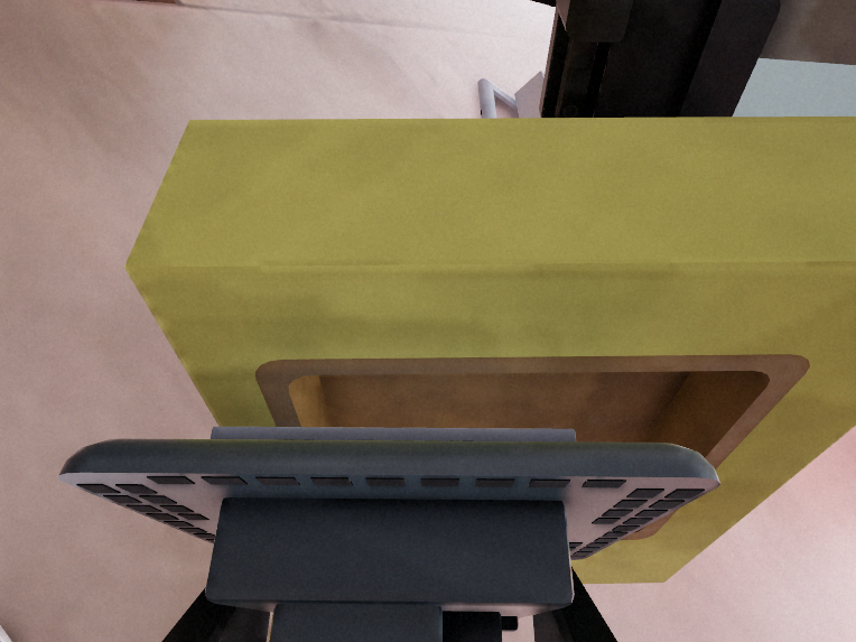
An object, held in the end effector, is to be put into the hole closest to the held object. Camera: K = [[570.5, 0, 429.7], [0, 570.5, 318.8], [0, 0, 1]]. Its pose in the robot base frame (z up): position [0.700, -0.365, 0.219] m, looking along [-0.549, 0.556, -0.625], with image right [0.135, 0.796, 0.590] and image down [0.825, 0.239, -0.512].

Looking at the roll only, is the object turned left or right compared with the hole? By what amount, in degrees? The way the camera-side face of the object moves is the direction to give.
Left, 1.0 degrees
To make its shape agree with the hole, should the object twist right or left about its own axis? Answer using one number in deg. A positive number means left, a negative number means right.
-1.0
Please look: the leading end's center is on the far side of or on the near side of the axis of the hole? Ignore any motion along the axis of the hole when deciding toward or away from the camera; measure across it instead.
Near side
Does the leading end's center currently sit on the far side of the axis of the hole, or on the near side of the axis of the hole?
Near side
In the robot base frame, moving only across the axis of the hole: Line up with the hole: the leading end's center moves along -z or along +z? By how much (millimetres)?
-z, 2 mm
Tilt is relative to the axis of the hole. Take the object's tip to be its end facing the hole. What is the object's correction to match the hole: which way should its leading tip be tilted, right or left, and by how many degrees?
Left, 2.0 degrees
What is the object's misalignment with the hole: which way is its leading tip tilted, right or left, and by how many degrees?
Right, 2.0 degrees
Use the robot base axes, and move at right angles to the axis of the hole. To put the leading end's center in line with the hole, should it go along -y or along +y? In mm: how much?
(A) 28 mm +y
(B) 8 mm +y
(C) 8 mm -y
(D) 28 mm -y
A
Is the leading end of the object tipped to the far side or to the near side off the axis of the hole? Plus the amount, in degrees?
Near side, 9.4 degrees
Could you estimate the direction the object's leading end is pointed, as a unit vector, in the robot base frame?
[-0.99, 0.07, 0.15]
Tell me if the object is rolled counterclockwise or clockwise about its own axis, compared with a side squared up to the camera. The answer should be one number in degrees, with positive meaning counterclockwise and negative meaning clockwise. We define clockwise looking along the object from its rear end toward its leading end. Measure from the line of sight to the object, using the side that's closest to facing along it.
3.4
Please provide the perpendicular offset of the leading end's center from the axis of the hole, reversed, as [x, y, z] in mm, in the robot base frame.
[4.2, 27.9, -1.5]
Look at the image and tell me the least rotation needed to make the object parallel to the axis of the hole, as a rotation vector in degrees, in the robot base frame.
[-1, -8, -4]
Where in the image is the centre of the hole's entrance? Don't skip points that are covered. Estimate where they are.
(506,475)
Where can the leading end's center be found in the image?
(404,481)
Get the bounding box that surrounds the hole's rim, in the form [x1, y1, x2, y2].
[282, 370, 781, 538]
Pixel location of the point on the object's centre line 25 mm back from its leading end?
(399,632)
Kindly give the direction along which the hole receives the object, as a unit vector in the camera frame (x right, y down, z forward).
[-0.01, -0.78, 0.63]
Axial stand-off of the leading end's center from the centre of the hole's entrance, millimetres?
8 mm
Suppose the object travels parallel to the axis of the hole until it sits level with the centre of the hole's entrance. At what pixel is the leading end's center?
(405,440)
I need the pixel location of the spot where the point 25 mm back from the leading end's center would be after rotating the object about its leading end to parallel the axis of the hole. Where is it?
(402,630)
